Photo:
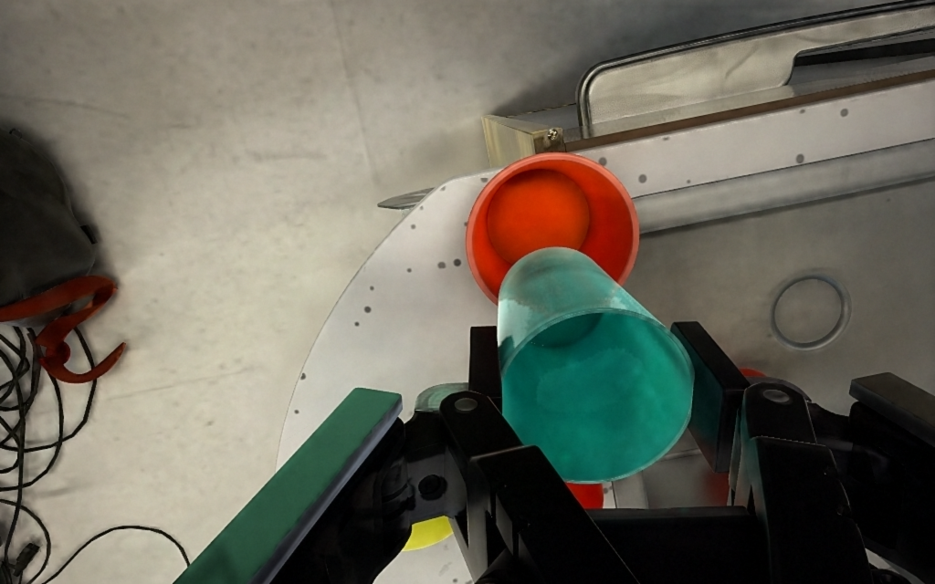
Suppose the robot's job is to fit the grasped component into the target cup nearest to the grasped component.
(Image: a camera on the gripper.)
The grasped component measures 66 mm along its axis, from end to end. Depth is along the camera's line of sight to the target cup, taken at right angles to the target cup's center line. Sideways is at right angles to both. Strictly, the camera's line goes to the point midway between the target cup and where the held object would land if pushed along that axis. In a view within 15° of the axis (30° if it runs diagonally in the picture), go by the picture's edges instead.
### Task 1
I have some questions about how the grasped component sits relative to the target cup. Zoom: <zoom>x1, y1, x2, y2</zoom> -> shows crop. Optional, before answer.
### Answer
<zoom>310, 90, 690, 470</zoom>
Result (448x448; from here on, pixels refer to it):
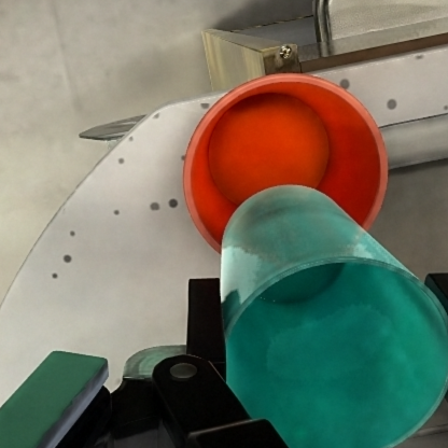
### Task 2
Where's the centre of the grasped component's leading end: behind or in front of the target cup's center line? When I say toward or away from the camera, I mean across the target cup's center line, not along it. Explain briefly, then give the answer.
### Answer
Leading end at (285, 245), target cup at (285, 178)
Gap along the axis ≈ 4.4 mm
Pushed straight in, it lands at (283, 240)
Its miss has a component of 52.8 px away from the viewer
Scale that way ≈ 3.33 px/mm
Offset = 52.8 / 3.33 = 15.9 mm
Answer: behind
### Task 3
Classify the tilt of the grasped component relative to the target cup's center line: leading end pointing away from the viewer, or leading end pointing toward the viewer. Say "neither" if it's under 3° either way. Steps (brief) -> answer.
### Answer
Leading end at (285, 245)
50 mm back along its center line: (320, 329)
If it were straight, that would be at (319, 312)
The difference has a component of 15.6 px away from the viewer
At about 4.14 px/mm, that's 15.6 / 4.14 = 3.8 mm
Its rear end leans asin(3.8 / 50) = 4° that way, so its leading end points toward the viewer
Answer: toward
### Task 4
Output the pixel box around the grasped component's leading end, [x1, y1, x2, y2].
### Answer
[221, 183, 350, 303]
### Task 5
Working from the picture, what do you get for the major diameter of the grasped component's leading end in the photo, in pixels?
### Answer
131
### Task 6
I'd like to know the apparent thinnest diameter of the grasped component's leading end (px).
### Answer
118
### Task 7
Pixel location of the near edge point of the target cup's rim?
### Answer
(238, 96)
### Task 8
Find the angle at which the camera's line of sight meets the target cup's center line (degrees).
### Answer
15
